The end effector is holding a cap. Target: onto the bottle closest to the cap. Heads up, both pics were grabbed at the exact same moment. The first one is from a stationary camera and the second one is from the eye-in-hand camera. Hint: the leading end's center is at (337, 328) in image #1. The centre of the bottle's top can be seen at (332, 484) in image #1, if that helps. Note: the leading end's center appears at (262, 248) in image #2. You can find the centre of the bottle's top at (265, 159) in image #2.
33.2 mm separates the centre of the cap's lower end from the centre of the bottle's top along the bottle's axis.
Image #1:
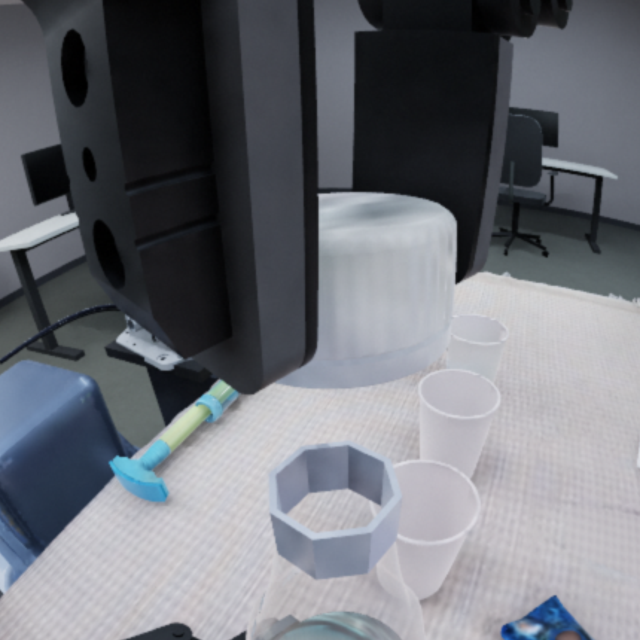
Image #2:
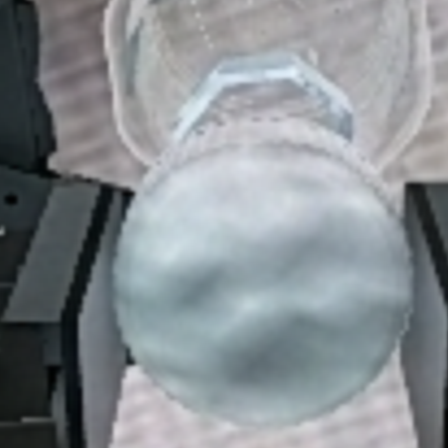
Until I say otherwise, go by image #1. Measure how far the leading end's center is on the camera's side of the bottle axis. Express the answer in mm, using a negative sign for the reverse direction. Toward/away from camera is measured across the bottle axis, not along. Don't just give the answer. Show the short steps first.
Image #1: leading end at (337, 328), bottle at (332, 484)
Image #2: leading end at (262, 248), bottle at (265, 159)
Let g be the gap along the axis, d the offset away from image #1's camera, and s the offset to the right in image #1
s ≈ 1.9 mm
In image #1 it looks 21.3 mm out along the axis: 0.69 g + 0.73 d - 0.01 s = 21.3
In image #2 it looks 10.1 mm out along the axis: 0.22 g - 0.72 d + 0.66 s = 10.1
Solving: g = 33.2 mm, d = -2.2 mm
Answer: +2.2

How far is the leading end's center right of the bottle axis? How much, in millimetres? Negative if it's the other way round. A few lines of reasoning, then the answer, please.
Leading end at (337, 328), bottle at (332, 484)
Gap along the axis ≈ 33.2 mm
Pushed straight on, it lands at (343, 492)
Its miss has a component of 10.4 px right
Scale that way ≈ 5.35 px/mm
Offset = 10.4 / 5.35 = 1.9 mm
Answer: +1.9

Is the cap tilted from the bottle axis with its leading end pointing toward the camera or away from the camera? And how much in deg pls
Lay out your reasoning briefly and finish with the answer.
If it were straight, the cap would be seen about 63° from end-on
It's seen about 65° from end-on
Its rear end leans 65 - 63 = 2° away from the camera, so its leading end points toward the camera
Answer: 2 degrees toward
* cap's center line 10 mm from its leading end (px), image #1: (332, 259)
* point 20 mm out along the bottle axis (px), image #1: (328, 398)
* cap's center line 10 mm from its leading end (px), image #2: (262, 273)
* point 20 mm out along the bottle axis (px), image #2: (264, 196)
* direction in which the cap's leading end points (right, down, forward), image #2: [0.04, -0.25, 0.97]
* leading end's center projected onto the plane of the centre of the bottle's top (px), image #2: (265, 179)
